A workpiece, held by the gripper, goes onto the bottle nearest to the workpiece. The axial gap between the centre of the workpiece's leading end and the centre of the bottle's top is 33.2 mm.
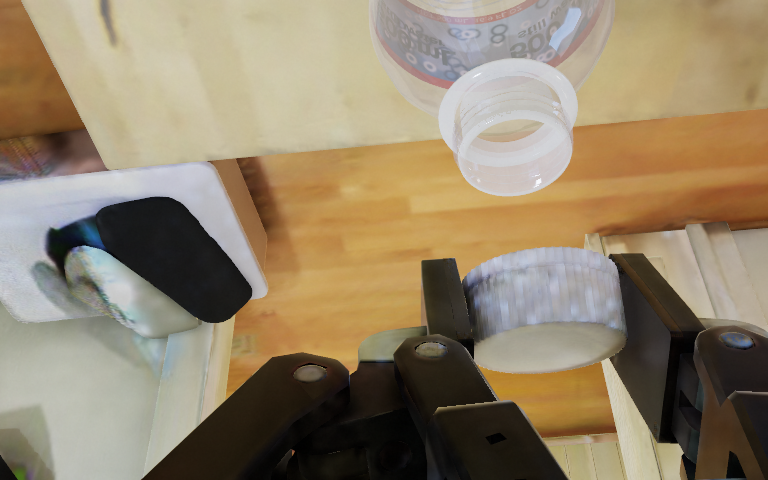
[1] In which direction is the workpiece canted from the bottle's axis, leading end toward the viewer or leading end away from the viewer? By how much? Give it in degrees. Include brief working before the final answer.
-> If it were straight, the workpiece would be seen about 53° from end-on
It's seen about 66° from end-on
Its tail end leans 66 - 53 = 13° away from the viewer, so its leading end points toward the viewer
Answer: 13° toward

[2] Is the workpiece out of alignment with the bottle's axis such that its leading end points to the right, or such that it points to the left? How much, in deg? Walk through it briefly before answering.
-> Leading end at [537, 279]
10 mm back along its center line: [544, 327]
If it were straight, that would be at [545, 321]
The difference has a component of 1.8 px to the left
At about 5.36 px/mm, that's 1.8 / 5.36 = 0.3 mm
Its tail end leans asin(0.3 / 10) = 2° that way, so its leading end points to the right
Answer: 2° right

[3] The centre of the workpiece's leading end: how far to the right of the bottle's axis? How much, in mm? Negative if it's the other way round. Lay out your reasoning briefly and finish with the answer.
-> Leading end at [537, 279], bottle at [515, 157]
Gap along the axis ≈ 33.2 mm
Pushed straight on, it lands at [517, 162]
Its miss has a component of 1.8 px to the right
Scale that way ≈ 4.58 px/mm
Offset = 1.8 / 4.58 = 0.4 mm
Answer: 0.4

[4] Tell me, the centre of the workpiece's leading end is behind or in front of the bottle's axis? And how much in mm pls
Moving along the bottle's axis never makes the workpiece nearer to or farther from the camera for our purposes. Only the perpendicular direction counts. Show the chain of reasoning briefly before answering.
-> Leading end at [537, 279], bottle at [515, 157]
Gap along the axis ≈ 33.2 mm
Pushed straight on, it lands at [517, 162]
Its miss has a component of 5.0 px away from the viewer
Scale that way ≈ 3.23 px/mm
Offset = 5.0 / 3.23 = 1.5 mm
Answer: 1.5 mm behind

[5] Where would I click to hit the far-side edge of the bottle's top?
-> [521, 196]

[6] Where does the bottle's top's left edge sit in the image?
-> [458, 168]

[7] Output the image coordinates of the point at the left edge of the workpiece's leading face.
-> [460, 289]

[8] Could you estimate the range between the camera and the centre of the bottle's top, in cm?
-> 18.7 cm

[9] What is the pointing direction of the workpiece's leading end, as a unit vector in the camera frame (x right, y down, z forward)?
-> [-0.04, -0.89, 0.46]
